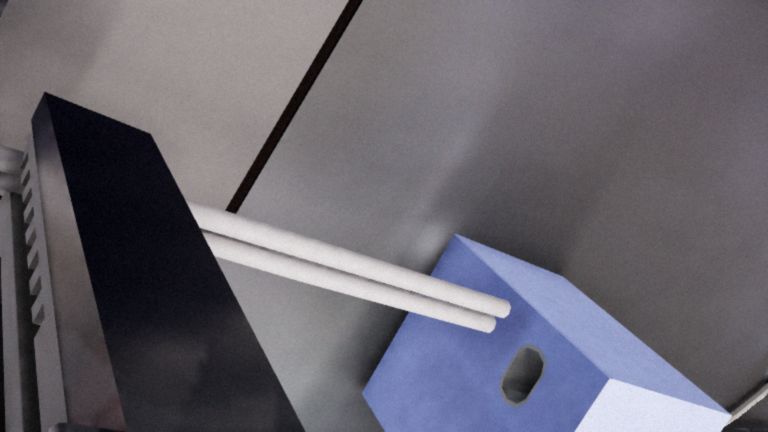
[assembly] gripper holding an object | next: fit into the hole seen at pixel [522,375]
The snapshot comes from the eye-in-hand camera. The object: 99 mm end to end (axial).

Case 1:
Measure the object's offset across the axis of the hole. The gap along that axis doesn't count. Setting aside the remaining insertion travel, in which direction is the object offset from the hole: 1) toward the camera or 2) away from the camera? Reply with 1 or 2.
2
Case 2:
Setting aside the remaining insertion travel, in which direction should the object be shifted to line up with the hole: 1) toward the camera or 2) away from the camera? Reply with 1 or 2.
1
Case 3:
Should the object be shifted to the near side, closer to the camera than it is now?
Yes
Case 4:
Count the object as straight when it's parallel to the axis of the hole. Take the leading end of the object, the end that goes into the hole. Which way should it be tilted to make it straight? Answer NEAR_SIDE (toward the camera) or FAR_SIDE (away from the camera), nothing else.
NEAR_SIDE
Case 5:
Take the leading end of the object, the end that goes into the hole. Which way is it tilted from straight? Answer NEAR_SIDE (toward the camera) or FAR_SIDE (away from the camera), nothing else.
FAR_SIDE
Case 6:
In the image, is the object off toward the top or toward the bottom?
Top
